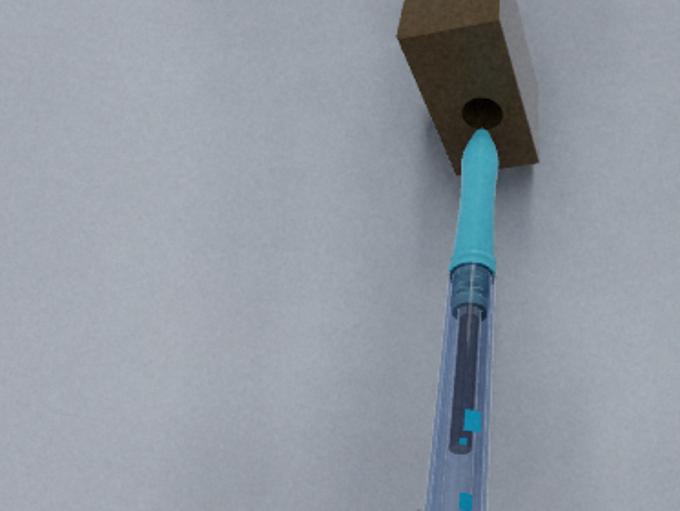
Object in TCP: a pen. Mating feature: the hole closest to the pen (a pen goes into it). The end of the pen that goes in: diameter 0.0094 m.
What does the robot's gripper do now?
Swing the pen's back end 4° away from the camera, pivoting on its leading end. Shift the pen 2 mm toward the camera. Then guide it straight in.
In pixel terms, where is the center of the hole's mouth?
(482, 114)
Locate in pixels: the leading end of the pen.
(482, 123)
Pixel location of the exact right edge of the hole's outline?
(502, 115)
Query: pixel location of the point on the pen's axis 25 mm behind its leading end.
(478, 184)
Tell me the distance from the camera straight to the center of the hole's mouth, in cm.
17.9 cm
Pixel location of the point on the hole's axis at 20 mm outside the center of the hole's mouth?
(479, 165)
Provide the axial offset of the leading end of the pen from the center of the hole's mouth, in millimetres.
2
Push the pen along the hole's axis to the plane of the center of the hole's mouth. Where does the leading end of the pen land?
(483, 119)
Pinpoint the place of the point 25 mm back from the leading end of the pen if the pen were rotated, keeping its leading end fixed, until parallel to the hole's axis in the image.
(478, 189)
